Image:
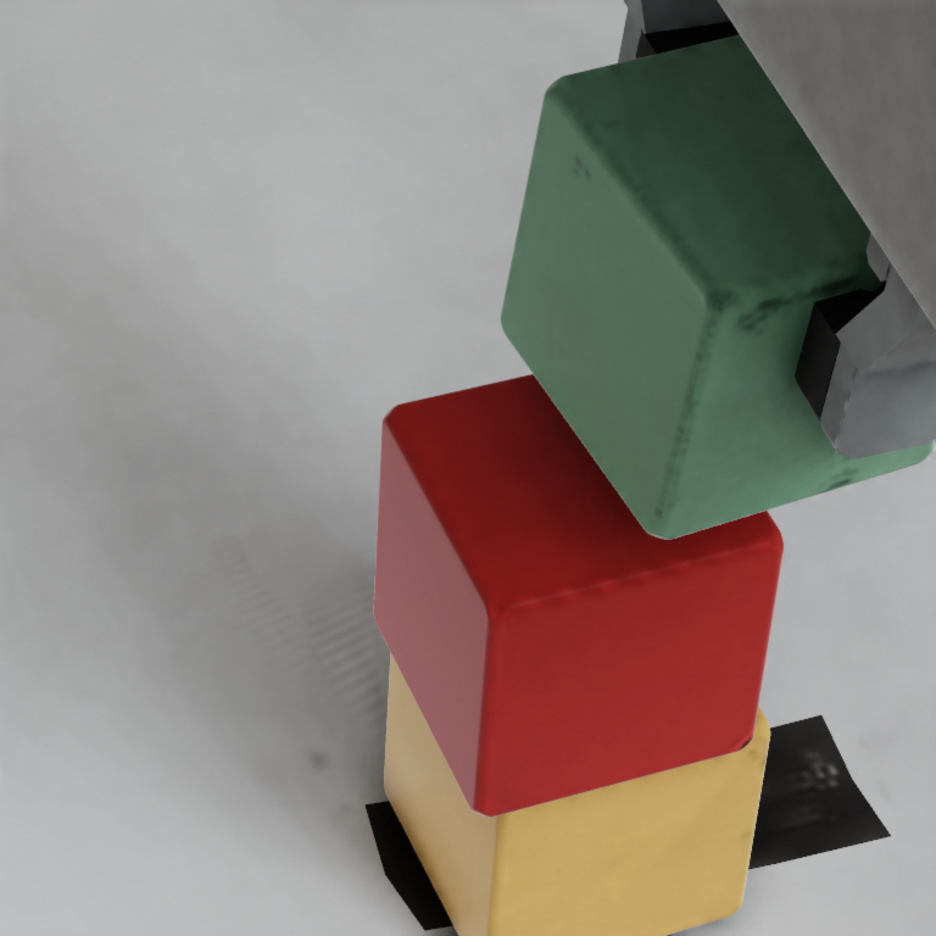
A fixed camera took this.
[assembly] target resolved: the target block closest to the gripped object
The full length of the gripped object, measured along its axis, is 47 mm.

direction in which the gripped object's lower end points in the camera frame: [-0.14, 0.69, 0.71]
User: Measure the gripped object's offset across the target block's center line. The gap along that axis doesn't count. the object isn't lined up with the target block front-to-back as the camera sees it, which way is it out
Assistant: forward, toward the camera
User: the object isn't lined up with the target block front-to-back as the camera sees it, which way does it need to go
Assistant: back, away from the camera
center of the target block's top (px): [581, 469]
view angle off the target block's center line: 47 degrees
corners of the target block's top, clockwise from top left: [378, 403], [661, 339], [790, 538], [493, 612]
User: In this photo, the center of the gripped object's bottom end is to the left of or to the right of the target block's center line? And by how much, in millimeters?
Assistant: 18 mm right
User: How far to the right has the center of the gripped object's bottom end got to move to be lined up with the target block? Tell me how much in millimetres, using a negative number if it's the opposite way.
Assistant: -18
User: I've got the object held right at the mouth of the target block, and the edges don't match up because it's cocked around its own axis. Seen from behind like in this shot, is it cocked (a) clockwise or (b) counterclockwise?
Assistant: b
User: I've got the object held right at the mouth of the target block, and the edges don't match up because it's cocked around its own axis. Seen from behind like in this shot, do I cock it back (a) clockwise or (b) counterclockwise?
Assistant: a
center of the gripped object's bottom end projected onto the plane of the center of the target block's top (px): [698, 495]
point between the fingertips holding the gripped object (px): [769, 271]
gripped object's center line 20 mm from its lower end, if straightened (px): [726, 289]
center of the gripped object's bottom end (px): [711, 395]
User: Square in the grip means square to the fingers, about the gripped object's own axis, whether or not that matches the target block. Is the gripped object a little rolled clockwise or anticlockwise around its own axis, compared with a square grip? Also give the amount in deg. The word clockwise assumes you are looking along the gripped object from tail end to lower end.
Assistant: 7 degrees anticlockwise
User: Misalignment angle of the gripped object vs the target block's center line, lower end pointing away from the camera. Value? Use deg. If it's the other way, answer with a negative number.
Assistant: 2
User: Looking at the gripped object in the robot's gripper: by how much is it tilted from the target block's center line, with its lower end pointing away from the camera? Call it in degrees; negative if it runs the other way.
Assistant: 2
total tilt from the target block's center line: 5 degrees
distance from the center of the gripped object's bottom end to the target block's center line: 18 mm
